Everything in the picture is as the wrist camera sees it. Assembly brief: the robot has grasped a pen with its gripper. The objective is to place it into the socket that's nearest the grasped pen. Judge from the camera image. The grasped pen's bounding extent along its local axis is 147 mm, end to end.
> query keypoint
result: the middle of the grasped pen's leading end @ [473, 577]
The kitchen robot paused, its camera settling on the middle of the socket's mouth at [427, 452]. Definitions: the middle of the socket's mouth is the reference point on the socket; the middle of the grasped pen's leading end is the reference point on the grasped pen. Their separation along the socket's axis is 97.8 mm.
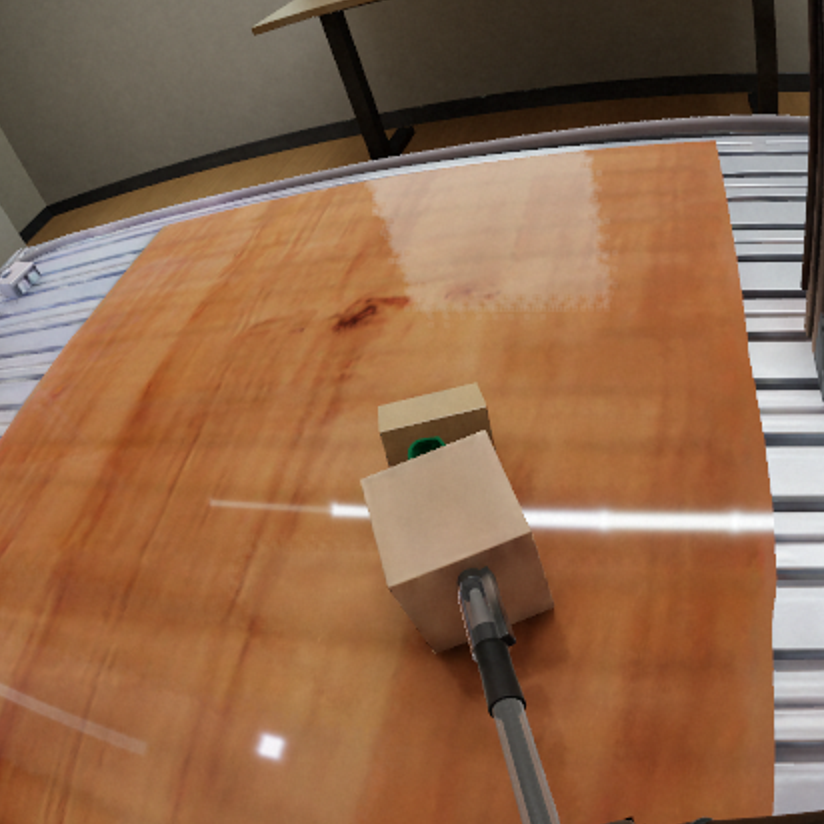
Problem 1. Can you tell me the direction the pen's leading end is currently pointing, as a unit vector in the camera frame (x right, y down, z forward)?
[-0.16, -0.41, 0.90]
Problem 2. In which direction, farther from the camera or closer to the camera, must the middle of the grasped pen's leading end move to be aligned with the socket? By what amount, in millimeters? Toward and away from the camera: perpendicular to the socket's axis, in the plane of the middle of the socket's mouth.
Closer, 7 mm
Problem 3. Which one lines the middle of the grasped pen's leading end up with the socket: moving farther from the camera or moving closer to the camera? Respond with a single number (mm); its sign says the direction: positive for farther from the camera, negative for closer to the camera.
-7
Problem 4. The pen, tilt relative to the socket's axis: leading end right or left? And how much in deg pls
Left, 1°
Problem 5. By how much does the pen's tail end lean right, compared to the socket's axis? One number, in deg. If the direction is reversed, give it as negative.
1
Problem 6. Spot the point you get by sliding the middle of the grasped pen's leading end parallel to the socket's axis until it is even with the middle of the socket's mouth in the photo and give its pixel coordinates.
[444, 460]
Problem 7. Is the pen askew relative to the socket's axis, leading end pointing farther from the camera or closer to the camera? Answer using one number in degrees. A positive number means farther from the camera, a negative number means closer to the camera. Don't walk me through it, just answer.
0
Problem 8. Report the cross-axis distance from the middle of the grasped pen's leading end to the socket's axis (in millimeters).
10 mm
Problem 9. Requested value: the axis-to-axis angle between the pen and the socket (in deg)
1°
